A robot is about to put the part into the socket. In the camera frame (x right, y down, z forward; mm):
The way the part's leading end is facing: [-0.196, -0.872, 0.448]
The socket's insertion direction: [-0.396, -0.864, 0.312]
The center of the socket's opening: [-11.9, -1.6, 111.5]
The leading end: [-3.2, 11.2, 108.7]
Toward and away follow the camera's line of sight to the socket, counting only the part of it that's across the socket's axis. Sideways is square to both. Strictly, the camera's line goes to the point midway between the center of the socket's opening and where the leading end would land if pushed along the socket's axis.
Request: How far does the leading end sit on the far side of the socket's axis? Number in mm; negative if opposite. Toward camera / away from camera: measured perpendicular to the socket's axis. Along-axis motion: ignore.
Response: +1.9
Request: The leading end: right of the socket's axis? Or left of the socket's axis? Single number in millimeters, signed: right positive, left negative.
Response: +2.7
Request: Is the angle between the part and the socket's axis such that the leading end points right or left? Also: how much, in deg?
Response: 11.4 degrees right
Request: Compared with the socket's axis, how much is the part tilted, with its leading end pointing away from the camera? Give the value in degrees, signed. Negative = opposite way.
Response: +8.0
